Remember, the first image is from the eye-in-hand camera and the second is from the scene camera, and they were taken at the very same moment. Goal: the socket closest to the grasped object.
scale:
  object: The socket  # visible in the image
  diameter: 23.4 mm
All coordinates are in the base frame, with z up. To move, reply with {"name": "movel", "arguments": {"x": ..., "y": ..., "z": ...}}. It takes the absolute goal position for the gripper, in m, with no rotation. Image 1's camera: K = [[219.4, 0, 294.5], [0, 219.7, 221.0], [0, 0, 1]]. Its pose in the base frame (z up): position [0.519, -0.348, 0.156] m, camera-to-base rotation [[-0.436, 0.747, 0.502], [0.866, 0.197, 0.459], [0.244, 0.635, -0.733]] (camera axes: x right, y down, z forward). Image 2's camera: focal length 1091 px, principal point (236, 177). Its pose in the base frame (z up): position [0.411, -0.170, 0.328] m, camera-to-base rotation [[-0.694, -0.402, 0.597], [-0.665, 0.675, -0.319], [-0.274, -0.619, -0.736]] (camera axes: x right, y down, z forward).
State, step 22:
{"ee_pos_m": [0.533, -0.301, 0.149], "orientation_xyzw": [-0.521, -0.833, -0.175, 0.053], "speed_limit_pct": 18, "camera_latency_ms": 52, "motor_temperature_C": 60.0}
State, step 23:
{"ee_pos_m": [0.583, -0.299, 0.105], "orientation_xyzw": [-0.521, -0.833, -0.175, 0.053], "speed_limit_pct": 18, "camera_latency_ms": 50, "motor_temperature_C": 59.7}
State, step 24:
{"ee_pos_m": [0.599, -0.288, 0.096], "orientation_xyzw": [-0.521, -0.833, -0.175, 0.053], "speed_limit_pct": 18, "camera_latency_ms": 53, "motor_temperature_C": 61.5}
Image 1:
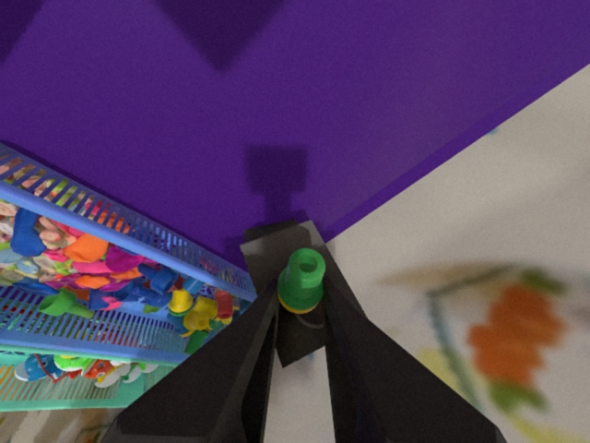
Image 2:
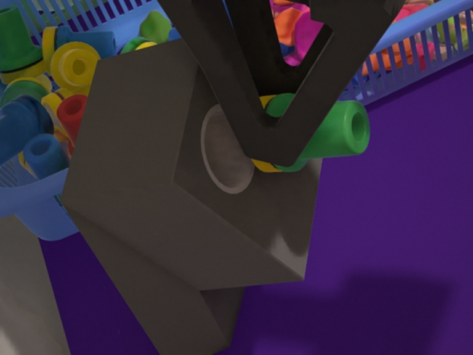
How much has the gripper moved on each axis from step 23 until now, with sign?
[0.016, 0.011, -0.009]
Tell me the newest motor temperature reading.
61.5 C
